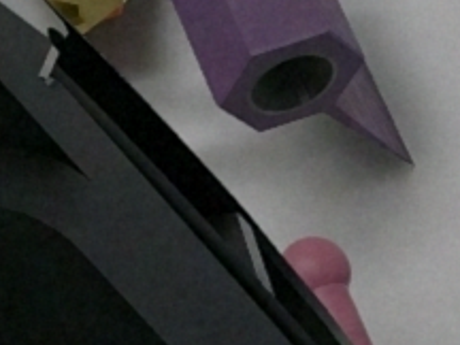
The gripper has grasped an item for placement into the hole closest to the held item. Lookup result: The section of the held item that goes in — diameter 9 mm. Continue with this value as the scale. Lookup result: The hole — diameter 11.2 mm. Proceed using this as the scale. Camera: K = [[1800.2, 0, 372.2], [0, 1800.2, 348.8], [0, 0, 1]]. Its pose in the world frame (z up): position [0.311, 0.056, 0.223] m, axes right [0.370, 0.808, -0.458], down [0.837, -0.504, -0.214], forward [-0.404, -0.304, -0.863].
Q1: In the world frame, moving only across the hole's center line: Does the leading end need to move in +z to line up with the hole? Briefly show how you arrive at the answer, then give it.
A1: Move right ≈ 7.1 mm, along [0.00, 0.94, -0.33]
Move away from the camera ≈ 5.5 mm, along [0.00, -0.33, -0.94]
z: 7.1 × -0.33 + 5.5 × -0.94 = -7.5 mm
Final answer: no
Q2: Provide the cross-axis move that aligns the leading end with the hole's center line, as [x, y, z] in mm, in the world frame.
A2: [0.0, 4.9, -7.5]
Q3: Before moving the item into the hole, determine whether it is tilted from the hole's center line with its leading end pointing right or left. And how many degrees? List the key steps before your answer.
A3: Leading end at [300, 243]
10 mm back along its center line: [330, 312]
If it were straight, that would be at [330, 312]
The difference has a component of 0.2 px right
At about 8.5 px/mm, that's 0.2 / 8.5 = 0.0 mm
Its rear end leans asin(0.0 / 10) = 0° that way
Final answer: 0 degrees
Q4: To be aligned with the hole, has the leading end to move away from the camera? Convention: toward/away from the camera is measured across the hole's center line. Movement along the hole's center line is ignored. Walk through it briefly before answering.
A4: Leading end at [300, 243], hole at [292, 83]
Gap along the axis ≈ 24.4 mm
Pushed straight in, it lands at [231, 85]
Its miss has a component of 23.8 px toward the camera
Scale that way ≈ 4.34 px/mm
Offset = 23.8 / 4.34 = 5.5 mm
Final answer: yes
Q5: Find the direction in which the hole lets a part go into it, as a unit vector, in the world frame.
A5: [-1.00, 0.00, 0.00]
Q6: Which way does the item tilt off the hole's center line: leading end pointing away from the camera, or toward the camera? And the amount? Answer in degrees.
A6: toward, 1 degree
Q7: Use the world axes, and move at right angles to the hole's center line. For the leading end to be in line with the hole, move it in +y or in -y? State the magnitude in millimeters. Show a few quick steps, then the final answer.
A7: Move right ≈ 7.1 mm, along [0.00, 0.94, -0.33]
Move away from the camera ≈ 5.5 mm, along [0.00, -0.33, -0.94]
y: 7.1 × 0.94 + 5.5 × -0.33 = 4.9 mm
Final answer: +y, 4.9 mm
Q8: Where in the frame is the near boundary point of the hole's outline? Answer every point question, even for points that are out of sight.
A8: [283, 61]
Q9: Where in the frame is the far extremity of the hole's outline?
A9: [301, 105]
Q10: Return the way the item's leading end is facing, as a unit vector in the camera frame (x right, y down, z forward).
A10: [-0.37, -0.84, 0.39]
